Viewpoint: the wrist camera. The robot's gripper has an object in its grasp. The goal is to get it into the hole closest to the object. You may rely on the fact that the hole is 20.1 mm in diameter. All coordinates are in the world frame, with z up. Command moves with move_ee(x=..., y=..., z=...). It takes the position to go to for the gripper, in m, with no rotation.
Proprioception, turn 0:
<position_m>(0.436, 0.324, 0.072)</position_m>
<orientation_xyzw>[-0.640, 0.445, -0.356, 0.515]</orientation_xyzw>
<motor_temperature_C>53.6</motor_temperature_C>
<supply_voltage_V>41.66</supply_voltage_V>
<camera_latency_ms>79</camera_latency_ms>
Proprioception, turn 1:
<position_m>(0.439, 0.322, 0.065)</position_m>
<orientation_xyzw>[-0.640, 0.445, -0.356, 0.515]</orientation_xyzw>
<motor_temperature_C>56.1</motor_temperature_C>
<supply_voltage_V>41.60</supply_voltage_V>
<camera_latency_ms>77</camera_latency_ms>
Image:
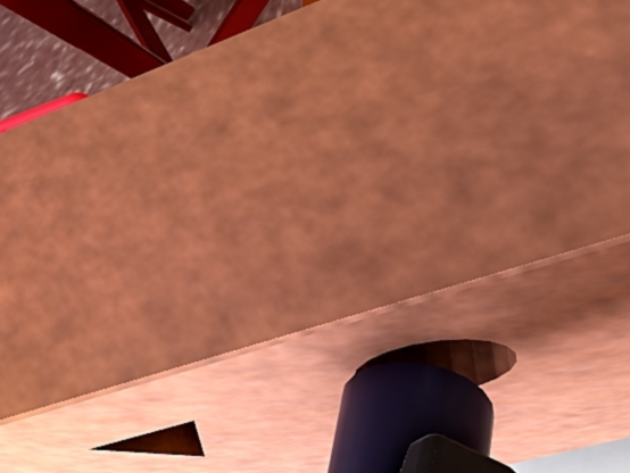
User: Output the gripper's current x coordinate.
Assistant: 0.439
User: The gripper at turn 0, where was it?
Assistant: (0.436, 0.324, 0.072)
